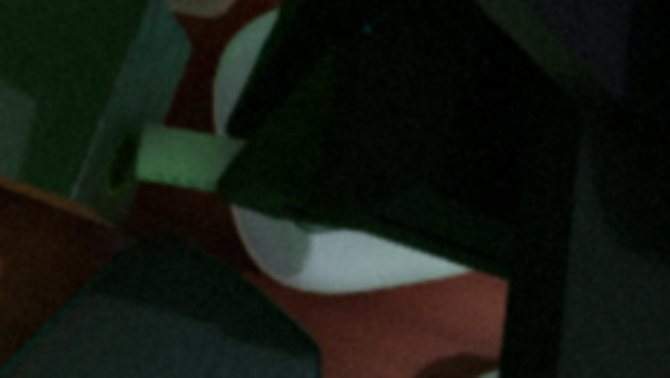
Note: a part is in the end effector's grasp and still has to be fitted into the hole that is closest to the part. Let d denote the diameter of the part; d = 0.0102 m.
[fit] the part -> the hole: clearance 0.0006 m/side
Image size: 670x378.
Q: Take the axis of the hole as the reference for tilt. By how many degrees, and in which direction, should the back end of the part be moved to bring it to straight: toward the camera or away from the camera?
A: 13°, toward the camera
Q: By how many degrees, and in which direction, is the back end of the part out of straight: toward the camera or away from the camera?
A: 13°, away from the camera
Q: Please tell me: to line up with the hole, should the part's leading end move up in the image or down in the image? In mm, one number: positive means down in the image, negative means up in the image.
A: 3.1
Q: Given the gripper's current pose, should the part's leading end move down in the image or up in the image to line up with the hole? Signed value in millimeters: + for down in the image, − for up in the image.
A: 3.1
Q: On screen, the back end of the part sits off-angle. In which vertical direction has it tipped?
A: Up
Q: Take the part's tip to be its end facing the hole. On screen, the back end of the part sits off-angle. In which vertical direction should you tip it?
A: Down
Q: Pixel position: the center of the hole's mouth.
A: [122, 162]
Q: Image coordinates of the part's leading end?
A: [139, 150]
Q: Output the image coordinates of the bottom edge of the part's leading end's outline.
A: [134, 177]
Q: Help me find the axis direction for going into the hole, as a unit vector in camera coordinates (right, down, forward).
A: [-0.90, -0.34, 0.27]
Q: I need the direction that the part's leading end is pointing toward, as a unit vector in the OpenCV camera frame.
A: [-0.98, -0.17, 0.06]
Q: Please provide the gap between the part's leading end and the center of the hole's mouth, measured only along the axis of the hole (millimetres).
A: 2.0 mm
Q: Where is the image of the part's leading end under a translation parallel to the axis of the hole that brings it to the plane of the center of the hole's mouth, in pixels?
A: [129, 147]
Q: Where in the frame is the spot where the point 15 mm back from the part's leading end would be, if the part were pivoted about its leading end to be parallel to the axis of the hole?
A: [213, 176]
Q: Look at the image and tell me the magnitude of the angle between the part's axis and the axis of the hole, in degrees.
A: 16 degrees
